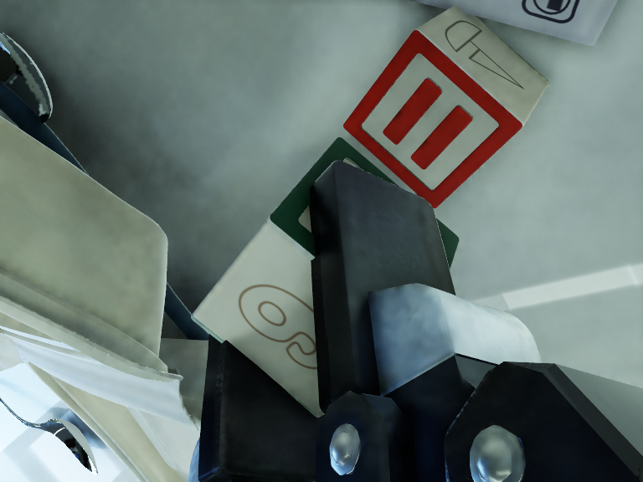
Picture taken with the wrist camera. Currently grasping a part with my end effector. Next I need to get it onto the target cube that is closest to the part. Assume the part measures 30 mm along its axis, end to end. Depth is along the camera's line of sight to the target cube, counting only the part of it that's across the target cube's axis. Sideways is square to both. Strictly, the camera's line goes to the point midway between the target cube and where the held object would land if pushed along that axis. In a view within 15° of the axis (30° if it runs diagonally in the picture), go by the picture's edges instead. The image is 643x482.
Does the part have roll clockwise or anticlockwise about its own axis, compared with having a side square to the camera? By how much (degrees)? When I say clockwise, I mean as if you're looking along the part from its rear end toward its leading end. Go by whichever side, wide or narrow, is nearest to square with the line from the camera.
clockwise, 11 degrees
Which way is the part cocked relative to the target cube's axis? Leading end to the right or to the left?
left
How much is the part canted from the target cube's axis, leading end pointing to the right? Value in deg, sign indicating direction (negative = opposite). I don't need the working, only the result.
-6
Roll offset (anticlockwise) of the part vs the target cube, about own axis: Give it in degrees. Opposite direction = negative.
-1
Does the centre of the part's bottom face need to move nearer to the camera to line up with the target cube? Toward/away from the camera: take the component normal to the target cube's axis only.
yes
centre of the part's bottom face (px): x=355, y=233
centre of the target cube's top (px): x=425, y=126
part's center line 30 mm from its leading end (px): x=295, y=330
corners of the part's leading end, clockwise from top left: x=339, y=135, x=460, y=238, x=368, y=314, x=263, y=229
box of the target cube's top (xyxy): [340, 26, 525, 211]
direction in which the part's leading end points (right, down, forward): [0.36, -0.53, 0.77]
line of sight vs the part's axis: 38 degrees
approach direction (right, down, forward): [0.46, -0.50, 0.74]
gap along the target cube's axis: 25.9 mm
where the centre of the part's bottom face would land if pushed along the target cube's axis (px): x=401, y=179
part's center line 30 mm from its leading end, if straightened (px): x=277, y=323
